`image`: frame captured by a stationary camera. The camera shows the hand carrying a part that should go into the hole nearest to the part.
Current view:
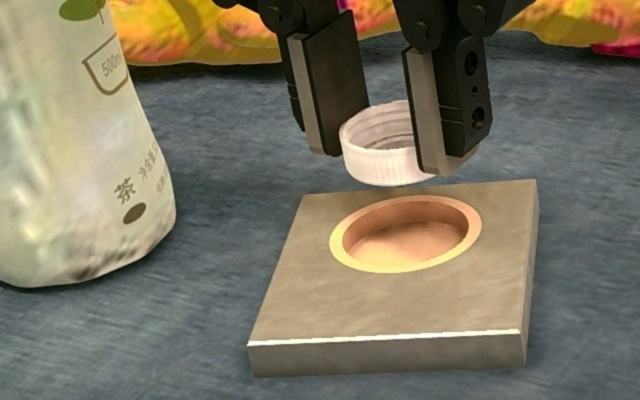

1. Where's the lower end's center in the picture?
[402, 160]
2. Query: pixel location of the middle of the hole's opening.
[405, 232]
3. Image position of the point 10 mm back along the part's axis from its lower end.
[397, 129]
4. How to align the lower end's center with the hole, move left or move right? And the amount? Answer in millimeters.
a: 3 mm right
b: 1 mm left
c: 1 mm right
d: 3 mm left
d
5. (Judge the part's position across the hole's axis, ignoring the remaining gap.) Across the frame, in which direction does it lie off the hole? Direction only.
right
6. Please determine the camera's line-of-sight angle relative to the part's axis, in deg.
64 deg
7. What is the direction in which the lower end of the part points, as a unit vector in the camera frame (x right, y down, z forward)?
[0.16, 0.87, 0.46]
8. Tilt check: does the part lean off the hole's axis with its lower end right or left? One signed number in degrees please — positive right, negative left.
0
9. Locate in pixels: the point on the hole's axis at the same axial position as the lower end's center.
[395, 176]
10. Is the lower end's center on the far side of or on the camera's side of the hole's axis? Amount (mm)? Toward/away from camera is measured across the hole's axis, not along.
far side, 9 mm
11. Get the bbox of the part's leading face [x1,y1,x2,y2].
[346, 135, 458, 187]
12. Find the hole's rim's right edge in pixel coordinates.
[468, 222]
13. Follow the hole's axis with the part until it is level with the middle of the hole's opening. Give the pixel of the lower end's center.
[411, 216]
